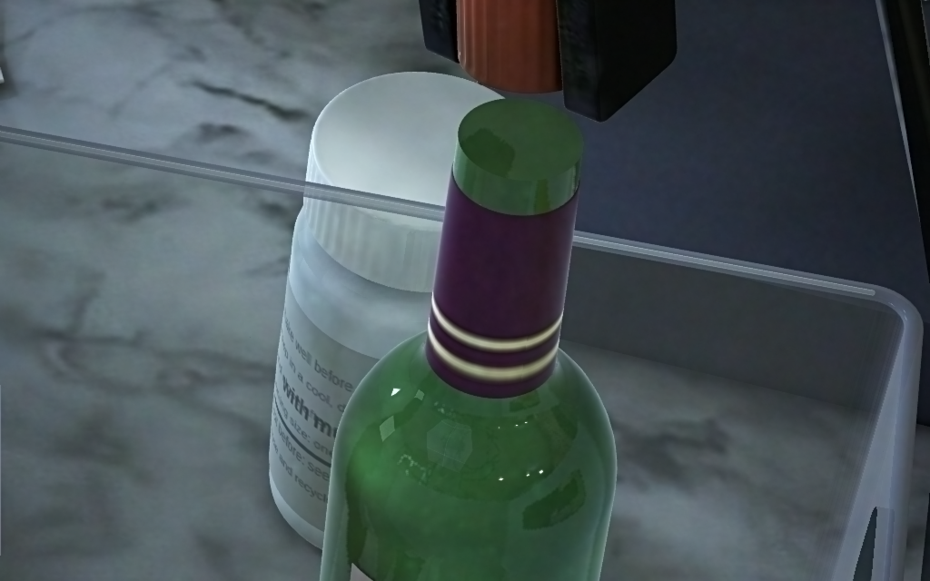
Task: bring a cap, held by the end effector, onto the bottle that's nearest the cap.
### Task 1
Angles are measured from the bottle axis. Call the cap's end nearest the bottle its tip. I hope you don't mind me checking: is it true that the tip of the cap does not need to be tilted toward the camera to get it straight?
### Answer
Yes
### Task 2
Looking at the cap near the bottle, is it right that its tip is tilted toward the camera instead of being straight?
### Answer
Yes
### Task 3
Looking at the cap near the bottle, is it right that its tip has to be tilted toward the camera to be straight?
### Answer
No
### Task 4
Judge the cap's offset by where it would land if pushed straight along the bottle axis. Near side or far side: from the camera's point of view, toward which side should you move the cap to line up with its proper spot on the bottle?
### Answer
Far side
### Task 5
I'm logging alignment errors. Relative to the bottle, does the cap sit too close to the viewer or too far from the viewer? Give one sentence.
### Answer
It sits too close to the viewer.
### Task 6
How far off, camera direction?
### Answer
2.1 mm too close to the camera.
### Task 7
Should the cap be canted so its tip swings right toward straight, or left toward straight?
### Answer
Left
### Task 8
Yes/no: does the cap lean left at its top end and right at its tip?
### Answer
yes
